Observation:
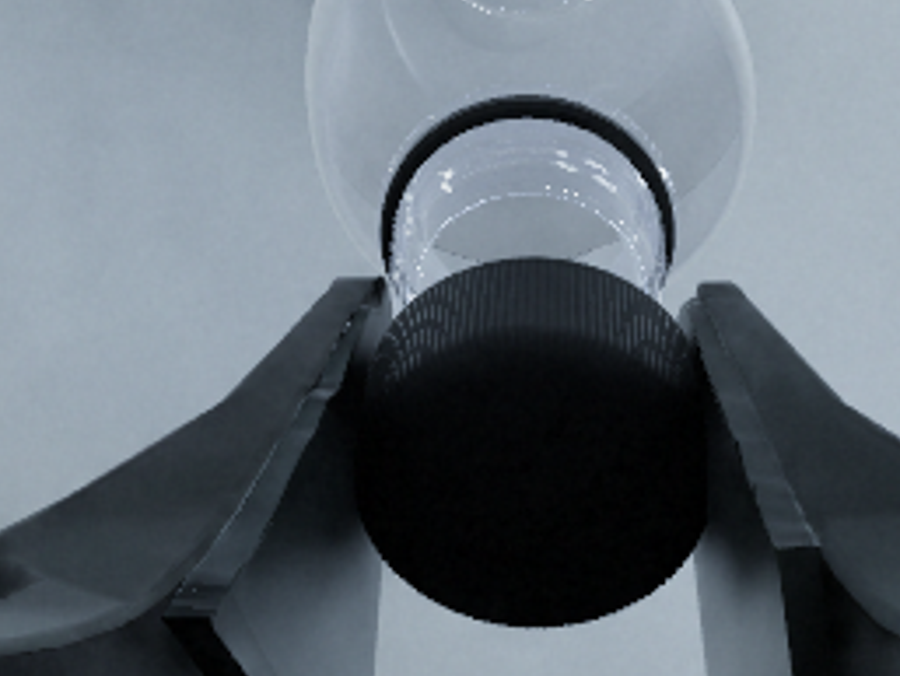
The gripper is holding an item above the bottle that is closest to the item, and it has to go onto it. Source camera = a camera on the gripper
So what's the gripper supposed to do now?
Shift the item 3.2 mm to the near side. Then slide it straight on.
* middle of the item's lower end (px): (535, 407)
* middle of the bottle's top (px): (529, 301)
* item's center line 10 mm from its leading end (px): (534, 468)
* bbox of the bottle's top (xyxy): [400, 183, 658, 410]
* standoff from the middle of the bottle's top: 14.4 mm
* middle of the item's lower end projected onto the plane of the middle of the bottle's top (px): (533, 330)
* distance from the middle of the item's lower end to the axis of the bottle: 3.2 mm
